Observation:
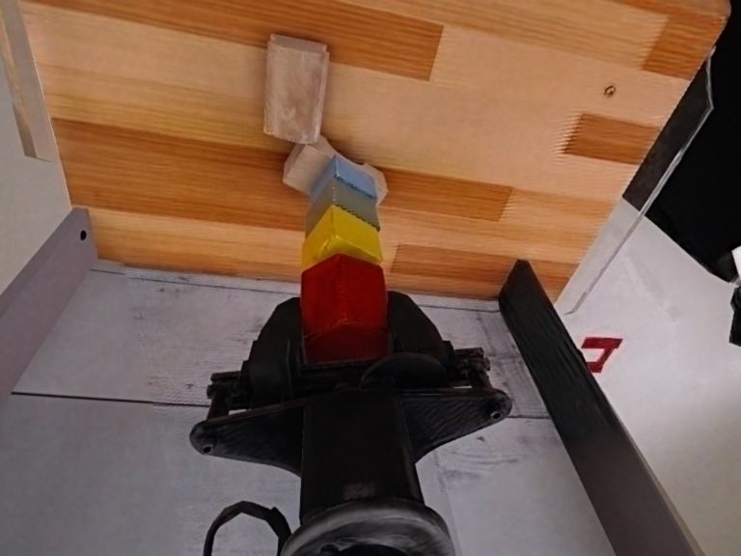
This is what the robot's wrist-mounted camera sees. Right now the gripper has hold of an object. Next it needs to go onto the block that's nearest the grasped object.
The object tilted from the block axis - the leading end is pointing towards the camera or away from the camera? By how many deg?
towards, 5°

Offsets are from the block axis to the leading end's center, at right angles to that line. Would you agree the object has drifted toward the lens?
No

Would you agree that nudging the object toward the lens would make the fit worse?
No

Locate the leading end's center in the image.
[343, 285]

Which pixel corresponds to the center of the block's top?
[342, 269]

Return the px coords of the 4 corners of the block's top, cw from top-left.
[334, 234], [383, 261], [348, 301], [300, 278]

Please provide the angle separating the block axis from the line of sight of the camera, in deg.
38°

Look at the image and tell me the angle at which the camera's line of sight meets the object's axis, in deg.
44°

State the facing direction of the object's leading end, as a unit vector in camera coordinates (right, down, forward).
[-0.10, -0.68, 0.72]

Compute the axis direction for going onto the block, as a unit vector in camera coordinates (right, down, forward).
[-0.10, -0.62, 0.78]

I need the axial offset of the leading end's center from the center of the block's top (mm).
4.9 mm

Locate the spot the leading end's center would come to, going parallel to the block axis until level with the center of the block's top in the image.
[342, 279]

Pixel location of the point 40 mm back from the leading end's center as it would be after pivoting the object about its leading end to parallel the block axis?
[348, 348]

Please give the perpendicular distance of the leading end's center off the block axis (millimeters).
5.9 mm
